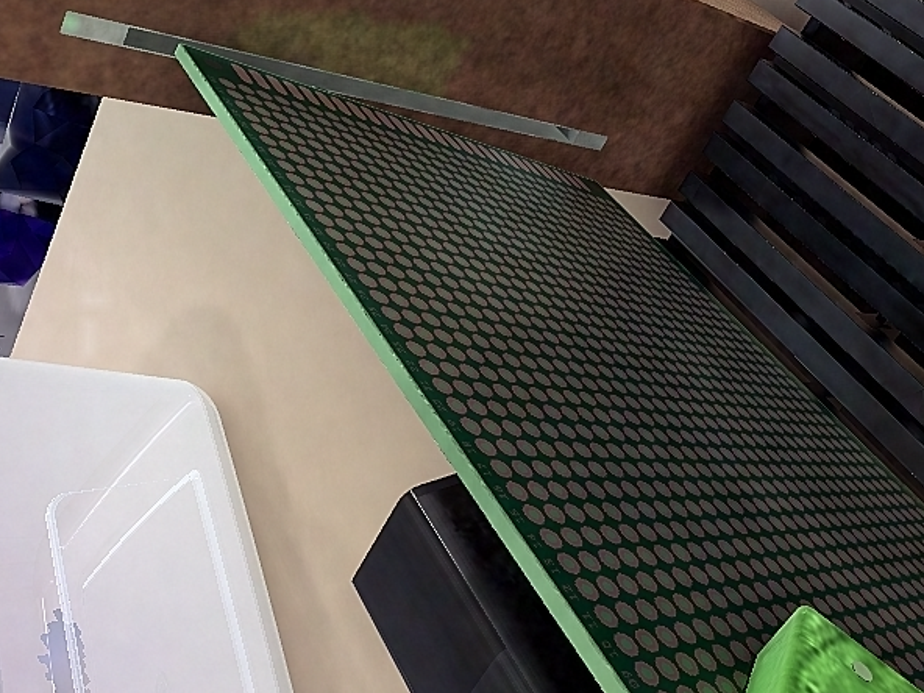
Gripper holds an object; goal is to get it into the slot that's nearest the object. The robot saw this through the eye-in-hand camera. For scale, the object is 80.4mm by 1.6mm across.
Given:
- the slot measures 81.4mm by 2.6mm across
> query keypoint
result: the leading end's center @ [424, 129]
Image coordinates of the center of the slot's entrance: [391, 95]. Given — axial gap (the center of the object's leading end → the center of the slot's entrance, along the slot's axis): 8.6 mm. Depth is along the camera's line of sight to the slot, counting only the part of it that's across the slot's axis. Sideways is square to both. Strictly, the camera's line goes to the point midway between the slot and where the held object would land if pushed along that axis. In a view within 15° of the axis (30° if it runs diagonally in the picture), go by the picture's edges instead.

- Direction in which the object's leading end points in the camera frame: [-0.54, -0.60, 0.59]
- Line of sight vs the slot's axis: 41.5 degrees
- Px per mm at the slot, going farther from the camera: 5.0
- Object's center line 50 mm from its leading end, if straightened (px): [613, 351]
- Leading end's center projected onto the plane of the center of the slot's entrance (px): [399, 99]
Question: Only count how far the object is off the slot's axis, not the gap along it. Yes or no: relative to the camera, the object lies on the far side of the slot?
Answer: Yes
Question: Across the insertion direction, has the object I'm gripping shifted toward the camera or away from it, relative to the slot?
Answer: It has shifted away from the camera.
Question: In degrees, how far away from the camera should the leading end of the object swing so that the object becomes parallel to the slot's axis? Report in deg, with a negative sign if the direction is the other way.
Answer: -0.3
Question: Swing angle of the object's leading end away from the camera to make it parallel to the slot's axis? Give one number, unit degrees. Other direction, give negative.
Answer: -0.3
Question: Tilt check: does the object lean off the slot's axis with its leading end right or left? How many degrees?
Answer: Left, 0.9 degrees
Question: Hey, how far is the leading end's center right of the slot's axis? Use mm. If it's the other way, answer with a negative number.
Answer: +1
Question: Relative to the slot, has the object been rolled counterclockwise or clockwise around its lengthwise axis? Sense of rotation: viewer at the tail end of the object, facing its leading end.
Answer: Clockwise
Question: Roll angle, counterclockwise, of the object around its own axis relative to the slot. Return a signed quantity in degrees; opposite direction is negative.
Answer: -5.8
